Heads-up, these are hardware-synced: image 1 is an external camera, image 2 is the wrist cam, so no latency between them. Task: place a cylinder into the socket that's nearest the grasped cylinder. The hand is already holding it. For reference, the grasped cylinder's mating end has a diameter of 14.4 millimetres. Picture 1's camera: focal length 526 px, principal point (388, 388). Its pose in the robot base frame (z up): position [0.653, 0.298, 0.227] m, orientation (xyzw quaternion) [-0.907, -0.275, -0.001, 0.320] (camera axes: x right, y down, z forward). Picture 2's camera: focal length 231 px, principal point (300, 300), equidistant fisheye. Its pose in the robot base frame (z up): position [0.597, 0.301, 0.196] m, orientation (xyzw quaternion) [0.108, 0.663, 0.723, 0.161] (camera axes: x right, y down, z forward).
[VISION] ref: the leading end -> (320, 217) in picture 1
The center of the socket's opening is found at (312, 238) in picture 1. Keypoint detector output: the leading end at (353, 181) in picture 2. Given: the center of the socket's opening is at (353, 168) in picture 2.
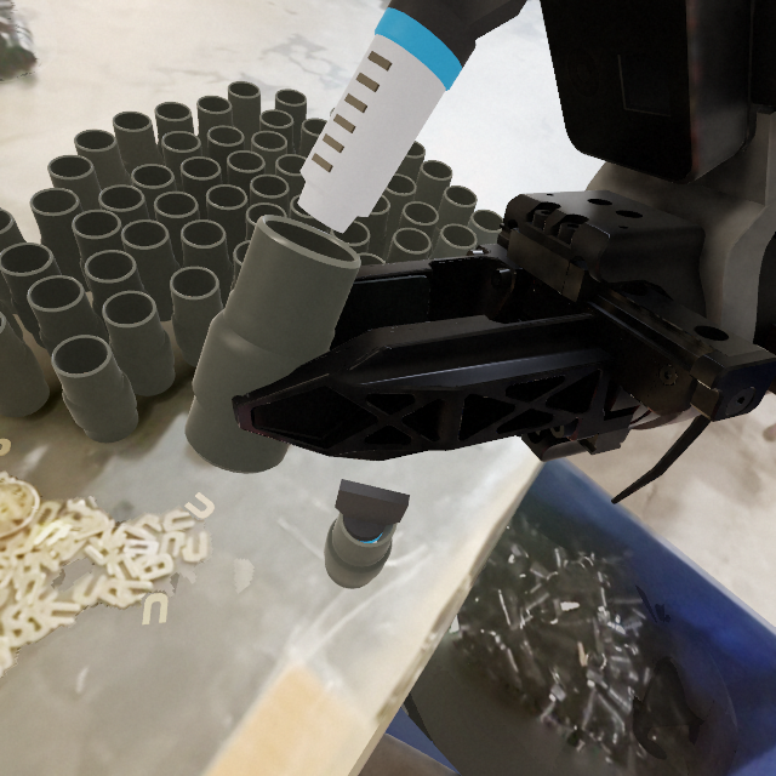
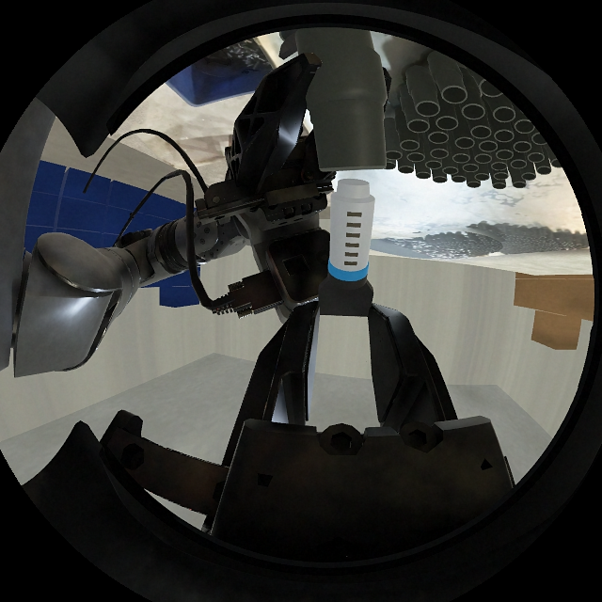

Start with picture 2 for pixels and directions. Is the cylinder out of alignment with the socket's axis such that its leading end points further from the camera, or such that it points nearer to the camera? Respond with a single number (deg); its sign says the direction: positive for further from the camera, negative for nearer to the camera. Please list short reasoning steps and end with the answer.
Leading end at (353, 181)
50 mm back along its center line: (345, 299)
If it were straight, that would be at (358, 310)
The difference has a component of 9.0 px further from the camera
At about 1.38 px/mm, that's 9.0 / 1.38 = 6.5 mm
Its back end leans asin(6.5 / 50) = 7° that way, so its leading end points nearer to the camera
Final answer: -7

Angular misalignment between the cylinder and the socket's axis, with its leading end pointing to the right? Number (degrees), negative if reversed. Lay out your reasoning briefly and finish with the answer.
Leading end at (353, 181)
50 mm back along its center line: (345, 299)
If it were straight, that would be at (358, 310)
The difference has a component of 14.1 px to the left
At about 2.37 px/mm, that's 14.1 / 2.37 = 5.9 mm
Its back end leans asin(5.9 / 50) = 7° that way, so its leading end points to the right
Final answer: 7
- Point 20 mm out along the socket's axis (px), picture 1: (351, 132)
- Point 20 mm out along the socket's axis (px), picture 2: (357, 228)
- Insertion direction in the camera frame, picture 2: [-0.14, -0.82, -0.55]
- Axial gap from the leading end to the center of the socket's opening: 4.2 mm
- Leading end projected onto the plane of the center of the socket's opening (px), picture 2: (352, 168)
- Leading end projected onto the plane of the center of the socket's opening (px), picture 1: (313, 238)

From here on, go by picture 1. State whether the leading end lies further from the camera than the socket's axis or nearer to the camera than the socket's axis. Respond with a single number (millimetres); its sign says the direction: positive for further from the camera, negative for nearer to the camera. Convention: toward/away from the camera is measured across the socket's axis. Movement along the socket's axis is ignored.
0.0
